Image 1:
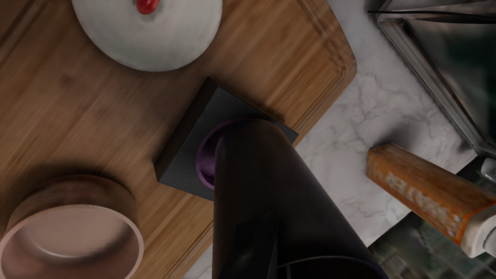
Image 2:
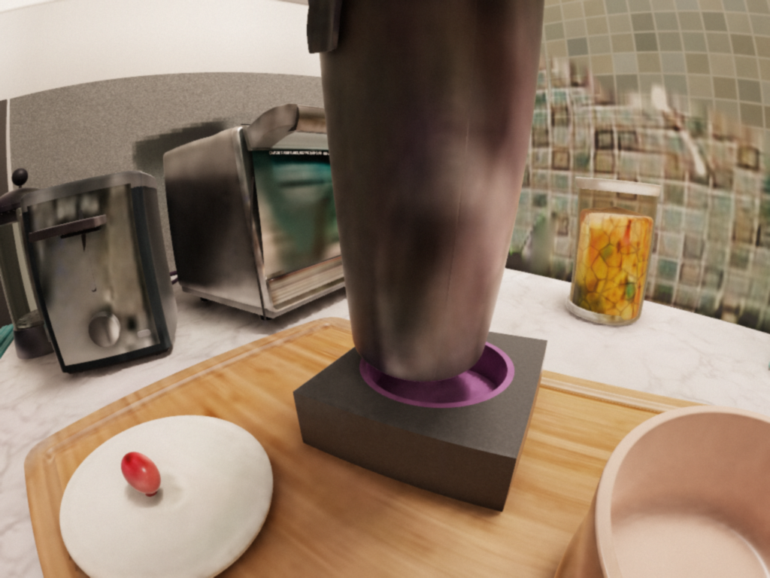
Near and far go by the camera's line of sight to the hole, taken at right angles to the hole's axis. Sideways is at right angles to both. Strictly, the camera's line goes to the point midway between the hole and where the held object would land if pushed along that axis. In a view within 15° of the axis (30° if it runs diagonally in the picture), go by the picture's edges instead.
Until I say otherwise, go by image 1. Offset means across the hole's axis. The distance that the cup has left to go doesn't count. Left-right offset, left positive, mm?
-15 mm

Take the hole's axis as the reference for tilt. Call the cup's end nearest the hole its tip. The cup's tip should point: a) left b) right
a

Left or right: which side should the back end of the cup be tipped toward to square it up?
Right

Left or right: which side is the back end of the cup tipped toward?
Left
